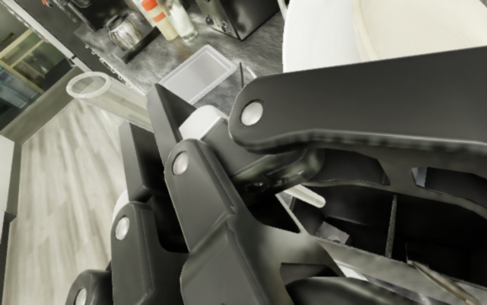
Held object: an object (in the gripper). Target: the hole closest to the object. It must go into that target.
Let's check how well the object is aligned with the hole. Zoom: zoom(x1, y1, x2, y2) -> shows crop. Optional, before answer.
zoom(260, 170, 370, 280)
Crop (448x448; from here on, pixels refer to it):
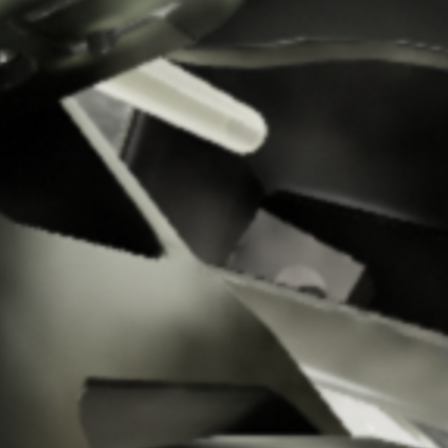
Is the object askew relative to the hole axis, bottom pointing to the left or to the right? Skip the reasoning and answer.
right
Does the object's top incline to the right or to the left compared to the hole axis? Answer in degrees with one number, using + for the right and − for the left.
-12.4
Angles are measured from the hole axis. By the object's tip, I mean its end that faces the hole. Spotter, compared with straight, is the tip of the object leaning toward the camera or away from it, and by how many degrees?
Away from the camera, 8.4°
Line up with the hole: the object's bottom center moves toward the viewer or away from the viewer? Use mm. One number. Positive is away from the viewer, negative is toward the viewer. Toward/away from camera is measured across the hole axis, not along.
-7.3
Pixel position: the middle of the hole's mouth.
(299, 289)
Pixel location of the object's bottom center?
(243, 130)
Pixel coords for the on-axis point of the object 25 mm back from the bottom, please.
(203, 110)
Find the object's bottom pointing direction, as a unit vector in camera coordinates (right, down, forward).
[0.57, 0.32, 0.76]
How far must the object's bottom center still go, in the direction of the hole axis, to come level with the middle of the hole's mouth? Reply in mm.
Unclear from this far: about 84 to 117 mm. A closer look would help.
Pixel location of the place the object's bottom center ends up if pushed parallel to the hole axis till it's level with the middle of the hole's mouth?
(308, 256)
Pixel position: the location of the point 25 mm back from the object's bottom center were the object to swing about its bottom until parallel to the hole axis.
(218, 83)
